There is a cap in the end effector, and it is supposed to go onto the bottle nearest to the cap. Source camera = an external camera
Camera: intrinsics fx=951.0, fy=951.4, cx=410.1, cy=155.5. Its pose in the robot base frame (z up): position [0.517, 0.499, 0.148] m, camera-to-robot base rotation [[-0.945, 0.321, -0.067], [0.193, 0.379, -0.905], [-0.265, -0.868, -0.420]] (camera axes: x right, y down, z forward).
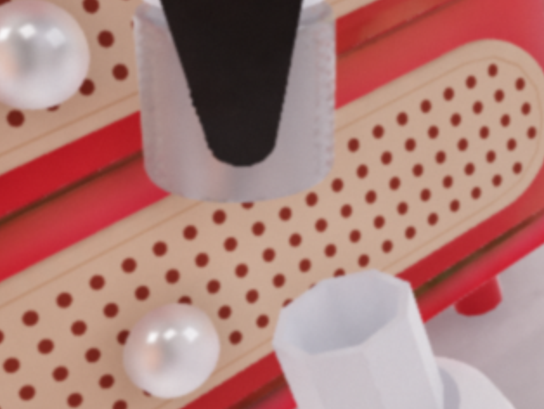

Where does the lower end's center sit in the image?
(241, 167)
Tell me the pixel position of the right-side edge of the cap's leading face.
(332, 159)
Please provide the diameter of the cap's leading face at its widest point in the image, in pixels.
190
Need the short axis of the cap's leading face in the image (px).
73
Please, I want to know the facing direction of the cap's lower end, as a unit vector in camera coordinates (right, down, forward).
[-0.03, 0.93, 0.38]
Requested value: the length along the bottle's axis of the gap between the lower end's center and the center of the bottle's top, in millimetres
21.4
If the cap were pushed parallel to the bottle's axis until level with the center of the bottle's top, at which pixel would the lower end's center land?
(291, 295)
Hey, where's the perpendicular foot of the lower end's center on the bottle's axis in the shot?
(291, 177)
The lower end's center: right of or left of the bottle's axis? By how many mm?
5.6 mm left
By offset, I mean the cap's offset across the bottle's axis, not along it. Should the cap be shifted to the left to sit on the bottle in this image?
No
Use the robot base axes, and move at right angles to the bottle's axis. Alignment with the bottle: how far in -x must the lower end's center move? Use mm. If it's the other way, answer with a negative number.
6.4
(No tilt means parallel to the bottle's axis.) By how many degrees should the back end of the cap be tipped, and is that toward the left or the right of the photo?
18°, toward the left.
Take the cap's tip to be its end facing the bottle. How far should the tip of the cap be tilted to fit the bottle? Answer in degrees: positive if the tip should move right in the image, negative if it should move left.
+18°
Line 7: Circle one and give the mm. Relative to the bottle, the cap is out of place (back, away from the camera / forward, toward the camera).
Back, away from the camera, 9.2 mm
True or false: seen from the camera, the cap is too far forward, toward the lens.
False
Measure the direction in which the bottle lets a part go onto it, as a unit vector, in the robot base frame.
[0.00, 0.00, -1.00]
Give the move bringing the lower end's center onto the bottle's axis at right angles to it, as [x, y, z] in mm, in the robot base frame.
[-6.4, 8.7, 0.0]
